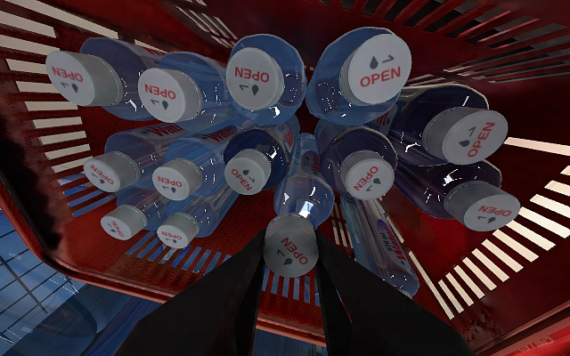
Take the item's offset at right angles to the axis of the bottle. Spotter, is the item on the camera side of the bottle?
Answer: Yes

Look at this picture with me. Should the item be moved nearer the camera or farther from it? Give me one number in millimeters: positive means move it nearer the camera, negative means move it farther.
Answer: -12 mm

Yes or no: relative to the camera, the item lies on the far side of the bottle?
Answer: No

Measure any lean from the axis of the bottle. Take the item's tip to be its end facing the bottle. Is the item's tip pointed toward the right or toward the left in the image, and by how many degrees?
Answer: Toward the left, 6°

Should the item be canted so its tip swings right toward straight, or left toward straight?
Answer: Right

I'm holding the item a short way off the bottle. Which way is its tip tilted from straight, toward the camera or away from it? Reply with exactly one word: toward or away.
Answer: away

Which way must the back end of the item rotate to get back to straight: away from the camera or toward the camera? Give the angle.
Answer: Away from the camera, 14°

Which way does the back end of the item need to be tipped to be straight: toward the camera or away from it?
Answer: The back end needs to be tipped away from the camera.

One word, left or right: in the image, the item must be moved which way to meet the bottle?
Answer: right
